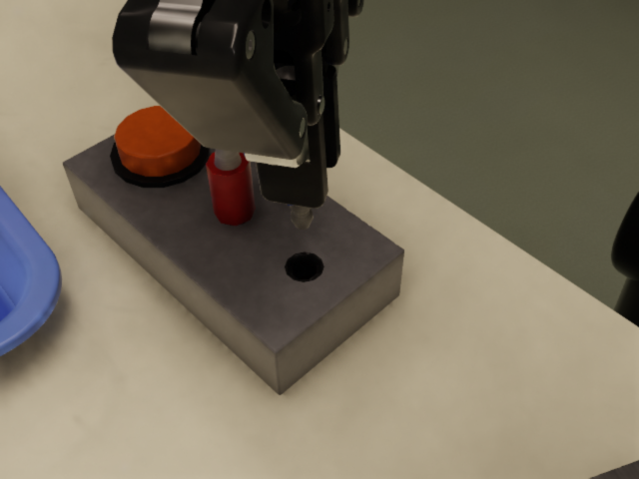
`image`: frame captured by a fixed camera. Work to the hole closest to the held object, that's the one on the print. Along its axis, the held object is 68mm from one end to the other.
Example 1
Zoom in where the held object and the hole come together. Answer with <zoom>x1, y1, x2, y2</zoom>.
<zoom>250, 190, 360, 300</zoom>
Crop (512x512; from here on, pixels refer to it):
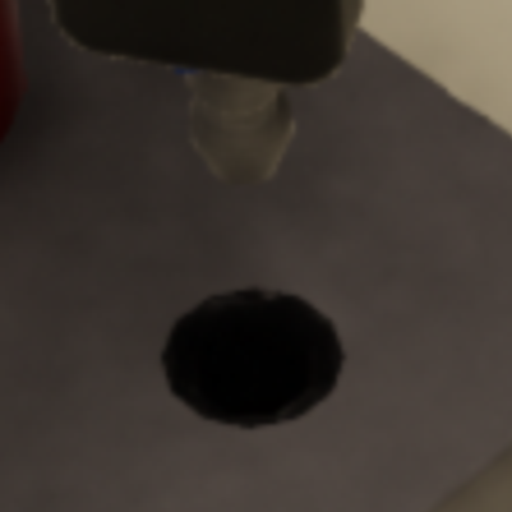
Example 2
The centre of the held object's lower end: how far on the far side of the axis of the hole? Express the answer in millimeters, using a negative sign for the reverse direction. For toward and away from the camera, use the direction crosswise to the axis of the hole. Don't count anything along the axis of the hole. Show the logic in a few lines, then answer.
Leading end at (245, 165), hole at (252, 356)
Gap along the axis ≈ 23.7 mm
Pushed straight in, it lands at (253, 357)
Its miss has a component of 0.7 px towards the camera
Scale that way ≈ 9.07 px/mm
Offset = 0.7 / 9.07 = 0.1 mm
So: -0.1
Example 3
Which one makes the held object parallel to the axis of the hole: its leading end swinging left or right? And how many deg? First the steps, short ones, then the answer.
Leading end at (245, 165)
10 mm back along its center line: (237, 76)
If it were straight, that would be at (241, 76)
The difference has a component of 4.6 px left
At about 12.97 px/mm, that's 4.6 / 12.97 = 0.4 mm
Its tail end leans asin(0.4 / 10) = 2° that way, so its leading end points right
So: 2 deg left
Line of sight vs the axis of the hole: 40 deg
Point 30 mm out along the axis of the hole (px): (242, 109)
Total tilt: 2 deg
